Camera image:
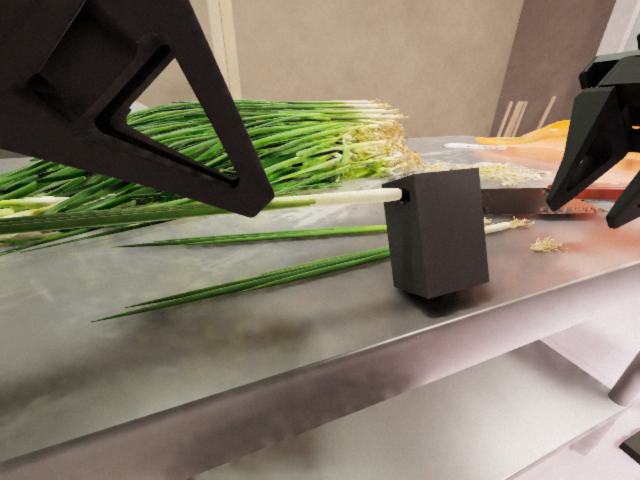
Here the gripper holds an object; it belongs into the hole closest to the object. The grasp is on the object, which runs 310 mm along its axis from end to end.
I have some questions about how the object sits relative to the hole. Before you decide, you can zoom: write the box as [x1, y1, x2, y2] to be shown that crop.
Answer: [330, 130, 430, 230]
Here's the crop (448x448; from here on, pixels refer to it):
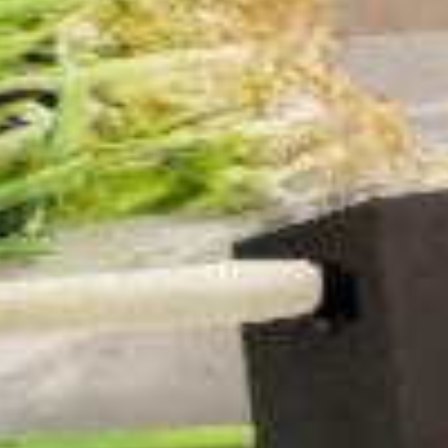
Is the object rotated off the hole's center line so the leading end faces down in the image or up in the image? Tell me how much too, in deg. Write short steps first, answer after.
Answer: Leading end at (318, 285)
20 mm back along its center line: (158, 298)
If it were straight, that would be at (164, 305)
The difference has a component of 7.1 px up in the image
At about 9.18 px/mm, that's 7.1 / 9.18 = 0.8 mm
Its rear end leans asin(0.8 / 20) = 2° that way, so its leading end points down in the image
So: Down, 2 deg
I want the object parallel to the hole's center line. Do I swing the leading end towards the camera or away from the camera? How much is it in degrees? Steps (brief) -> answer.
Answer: If it were straight, the object would be seen about 54° from end-on
It's seen about 58° from end-on
Its rear end leans 58 - 54 = 4° away from the camera, so its leading end points towards the camera
So: Away, 4 deg
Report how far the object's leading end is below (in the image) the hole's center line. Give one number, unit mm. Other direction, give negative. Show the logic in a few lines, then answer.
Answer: Leading end at (318, 285), hole at (333, 299)
Gap along the axis ≈ 2.5 mm
Pushed straight in, it lands at (336, 283)
Its miss has a component of 15.7 px up in the image
Scale that way ≈ 8.71 px/mm
Offset = 15.7 / 8.71 = 1.8 mm
So: -1.8
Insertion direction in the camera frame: [0.94, -0.16, 0.31]
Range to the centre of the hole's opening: 14.7 cm
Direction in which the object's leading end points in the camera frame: [0.96, -0.12, 0.25]
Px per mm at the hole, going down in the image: 8.7
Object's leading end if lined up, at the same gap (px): (315, 302)
